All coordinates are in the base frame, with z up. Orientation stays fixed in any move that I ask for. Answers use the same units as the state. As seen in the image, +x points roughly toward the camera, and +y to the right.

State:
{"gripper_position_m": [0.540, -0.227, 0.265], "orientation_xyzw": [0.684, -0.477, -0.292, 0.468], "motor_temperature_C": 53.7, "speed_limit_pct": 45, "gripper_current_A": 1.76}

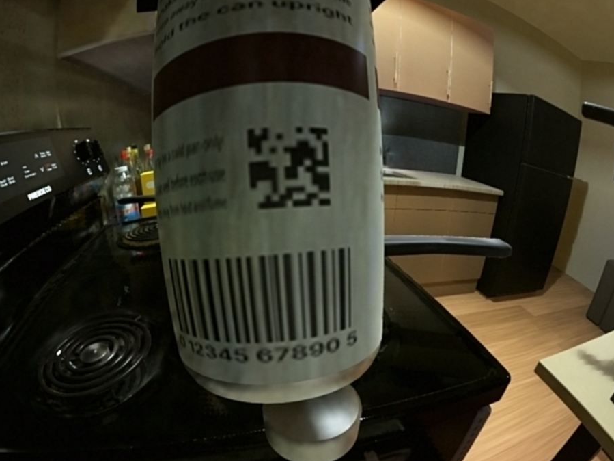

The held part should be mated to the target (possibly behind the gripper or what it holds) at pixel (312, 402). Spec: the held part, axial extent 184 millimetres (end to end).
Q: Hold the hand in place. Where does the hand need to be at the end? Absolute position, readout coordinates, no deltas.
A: [0.540, -0.227, 0.265]

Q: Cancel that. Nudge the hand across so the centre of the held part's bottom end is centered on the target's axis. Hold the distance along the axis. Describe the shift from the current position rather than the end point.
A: [0.011, 0.008, 0.000]
